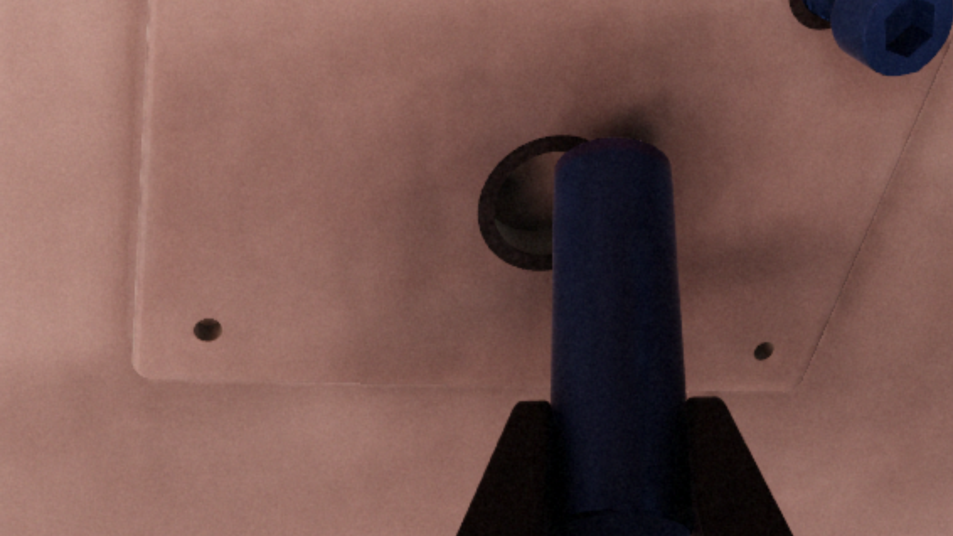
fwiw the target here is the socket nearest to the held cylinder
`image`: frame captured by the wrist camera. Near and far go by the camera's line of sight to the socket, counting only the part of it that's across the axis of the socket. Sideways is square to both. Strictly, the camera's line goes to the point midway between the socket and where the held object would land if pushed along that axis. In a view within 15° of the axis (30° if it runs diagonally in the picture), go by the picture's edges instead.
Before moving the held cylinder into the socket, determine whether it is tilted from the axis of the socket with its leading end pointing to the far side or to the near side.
near side
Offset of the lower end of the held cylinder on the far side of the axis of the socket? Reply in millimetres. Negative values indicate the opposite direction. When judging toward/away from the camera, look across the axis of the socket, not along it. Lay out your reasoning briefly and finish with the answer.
Leading end at (612, 171), socket at (552, 205)
Gap along the axis ≈ 6.6 mm
Pushed straight in, it lands at (597, 150)
Its miss has a component of 20.2 px to the near side
Scale that way ≈ 5.94 px/mm
Offset = 20.2 / 5.94 = 3.4 mm
Answer: -3.4
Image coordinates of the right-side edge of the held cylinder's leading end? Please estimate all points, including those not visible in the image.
(669, 157)
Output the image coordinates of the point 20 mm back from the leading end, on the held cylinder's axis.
(616, 300)
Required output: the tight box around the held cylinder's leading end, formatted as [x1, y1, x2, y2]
[554, 134, 671, 204]
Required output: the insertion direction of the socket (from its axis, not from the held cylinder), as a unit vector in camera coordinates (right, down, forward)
[-0.27, -0.51, 0.82]
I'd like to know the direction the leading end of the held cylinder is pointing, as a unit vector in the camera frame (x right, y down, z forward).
[0.02, -0.85, 0.52]
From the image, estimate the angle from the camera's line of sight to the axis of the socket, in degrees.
33
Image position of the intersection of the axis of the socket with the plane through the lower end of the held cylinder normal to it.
(565, 227)
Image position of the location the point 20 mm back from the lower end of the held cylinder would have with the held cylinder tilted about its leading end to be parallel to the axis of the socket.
(668, 244)
